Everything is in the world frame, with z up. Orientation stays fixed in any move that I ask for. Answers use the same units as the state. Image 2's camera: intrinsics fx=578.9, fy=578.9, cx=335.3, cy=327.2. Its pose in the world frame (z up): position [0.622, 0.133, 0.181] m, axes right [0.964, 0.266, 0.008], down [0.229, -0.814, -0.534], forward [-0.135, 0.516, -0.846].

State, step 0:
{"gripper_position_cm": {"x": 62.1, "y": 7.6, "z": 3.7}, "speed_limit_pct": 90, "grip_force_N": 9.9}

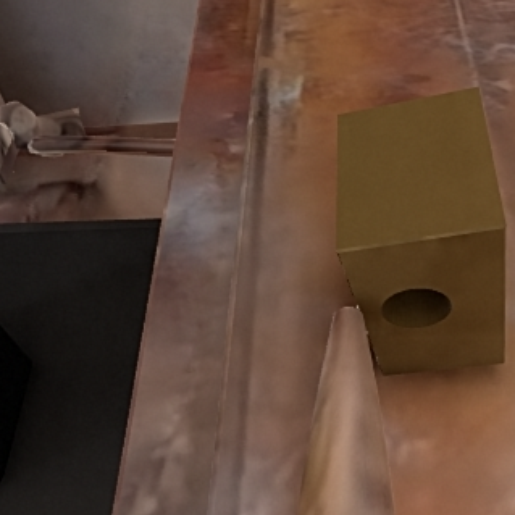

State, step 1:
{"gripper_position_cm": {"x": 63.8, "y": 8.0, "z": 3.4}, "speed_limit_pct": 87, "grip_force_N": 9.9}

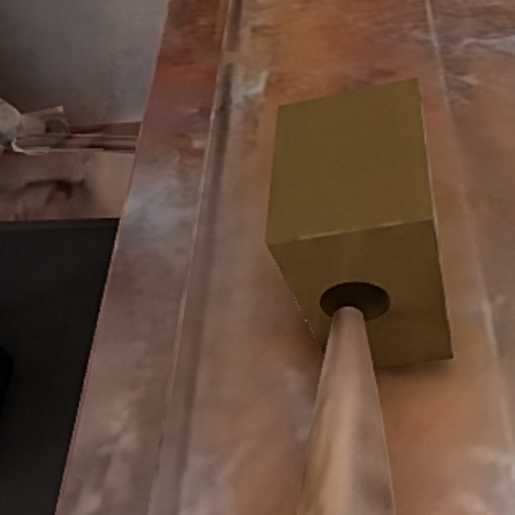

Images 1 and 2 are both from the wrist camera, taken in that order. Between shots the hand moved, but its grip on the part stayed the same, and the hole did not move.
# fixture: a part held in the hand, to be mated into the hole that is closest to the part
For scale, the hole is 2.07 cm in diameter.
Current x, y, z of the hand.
{"x": 63.8, "y": 8.0, "z": 3.4}
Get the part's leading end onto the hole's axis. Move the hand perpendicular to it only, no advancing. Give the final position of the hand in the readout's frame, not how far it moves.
{"x": 64.0, "y": 8.0, "z": 3.6}
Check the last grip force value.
9.9 N
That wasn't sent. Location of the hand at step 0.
{"x": 62.1, "y": 7.6, "z": 3.7}
